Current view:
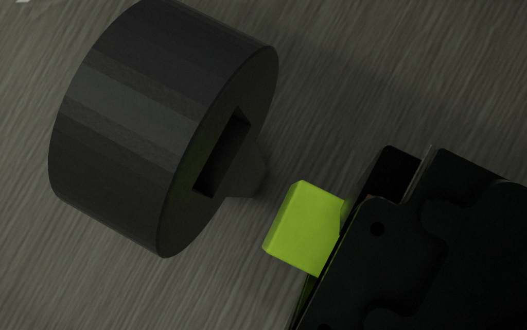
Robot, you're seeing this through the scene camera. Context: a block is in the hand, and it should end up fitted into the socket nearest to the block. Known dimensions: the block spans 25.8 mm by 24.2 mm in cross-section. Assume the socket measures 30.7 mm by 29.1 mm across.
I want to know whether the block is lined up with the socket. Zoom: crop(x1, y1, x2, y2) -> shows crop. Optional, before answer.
crop(100, 20, 370, 290)
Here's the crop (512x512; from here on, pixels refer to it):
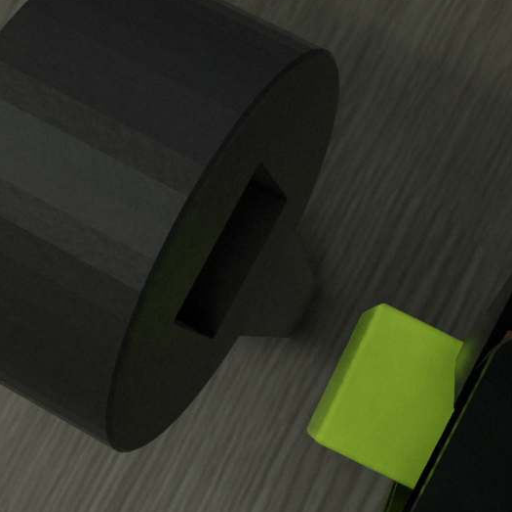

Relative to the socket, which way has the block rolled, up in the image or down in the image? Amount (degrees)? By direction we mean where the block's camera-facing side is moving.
2° up

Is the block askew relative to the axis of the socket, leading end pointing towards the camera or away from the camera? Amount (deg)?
11° towards

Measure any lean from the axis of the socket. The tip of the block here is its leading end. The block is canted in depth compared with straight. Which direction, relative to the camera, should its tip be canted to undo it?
Away from the camera

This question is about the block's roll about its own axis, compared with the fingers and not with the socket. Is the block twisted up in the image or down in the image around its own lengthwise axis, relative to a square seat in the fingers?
Up

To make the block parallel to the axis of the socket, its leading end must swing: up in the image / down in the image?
Up

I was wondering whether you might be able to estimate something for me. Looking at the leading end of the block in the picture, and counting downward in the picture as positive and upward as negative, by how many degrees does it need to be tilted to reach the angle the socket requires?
-2°

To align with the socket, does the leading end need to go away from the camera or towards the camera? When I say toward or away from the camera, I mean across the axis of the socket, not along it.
Towards

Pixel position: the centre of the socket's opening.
x=234, y=256

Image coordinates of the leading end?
x=340, y=370

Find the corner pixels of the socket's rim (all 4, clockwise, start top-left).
x=260, y=160, x=288, y=199, x=212, y=339, x=171, y=323

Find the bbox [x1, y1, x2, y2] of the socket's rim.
[171, 160, 288, 339]

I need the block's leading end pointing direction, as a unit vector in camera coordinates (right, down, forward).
[-0.90, -0.44, -0.02]

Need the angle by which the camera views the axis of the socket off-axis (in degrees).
76

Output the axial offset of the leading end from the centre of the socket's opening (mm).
24.9

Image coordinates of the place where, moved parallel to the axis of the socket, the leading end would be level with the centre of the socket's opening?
x=212, y=301

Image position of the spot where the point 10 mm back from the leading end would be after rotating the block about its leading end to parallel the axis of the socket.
x=393, y=398

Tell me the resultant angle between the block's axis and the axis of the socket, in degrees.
11
